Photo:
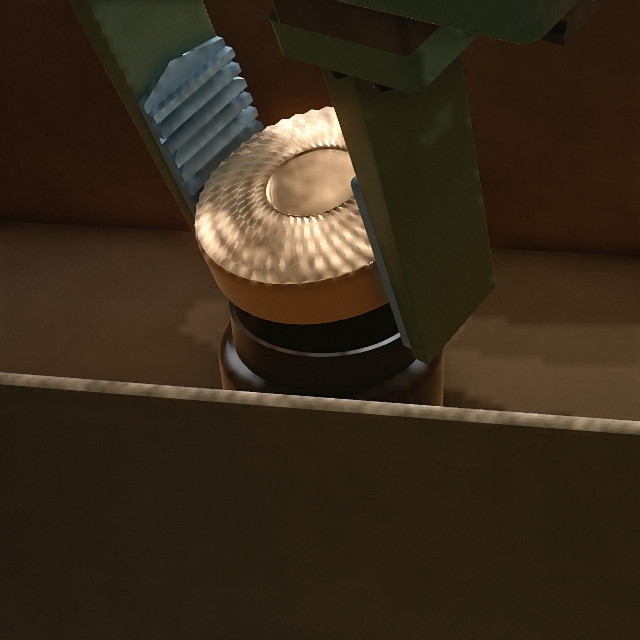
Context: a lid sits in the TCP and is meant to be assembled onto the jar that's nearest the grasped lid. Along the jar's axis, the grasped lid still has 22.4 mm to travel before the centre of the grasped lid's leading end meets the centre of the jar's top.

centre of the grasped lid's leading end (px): [331, 228]
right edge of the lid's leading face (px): [457, 200]
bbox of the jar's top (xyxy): [228, 243, 428, 356]
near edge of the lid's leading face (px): [343, 320]
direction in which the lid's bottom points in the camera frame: [0.26, 0.65, 0.72]
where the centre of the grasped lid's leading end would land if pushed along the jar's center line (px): [336, 312]
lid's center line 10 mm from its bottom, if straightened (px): [329, 186]
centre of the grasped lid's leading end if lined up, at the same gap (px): [323, 212]
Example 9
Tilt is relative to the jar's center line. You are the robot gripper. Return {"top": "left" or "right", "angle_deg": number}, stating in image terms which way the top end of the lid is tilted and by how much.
{"top": "left", "angle_deg": 12.3}
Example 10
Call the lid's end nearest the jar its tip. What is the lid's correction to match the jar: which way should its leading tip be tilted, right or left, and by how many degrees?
Left, 12.3 degrees
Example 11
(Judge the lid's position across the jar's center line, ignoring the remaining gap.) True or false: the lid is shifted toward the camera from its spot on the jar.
True
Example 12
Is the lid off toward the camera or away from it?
toward
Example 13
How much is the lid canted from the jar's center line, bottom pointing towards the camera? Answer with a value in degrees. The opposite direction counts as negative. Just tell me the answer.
-11.9
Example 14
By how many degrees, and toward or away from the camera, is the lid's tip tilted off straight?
11.9 degrees, away from the camera.
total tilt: 17.1°
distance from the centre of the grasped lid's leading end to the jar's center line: 7.3 mm
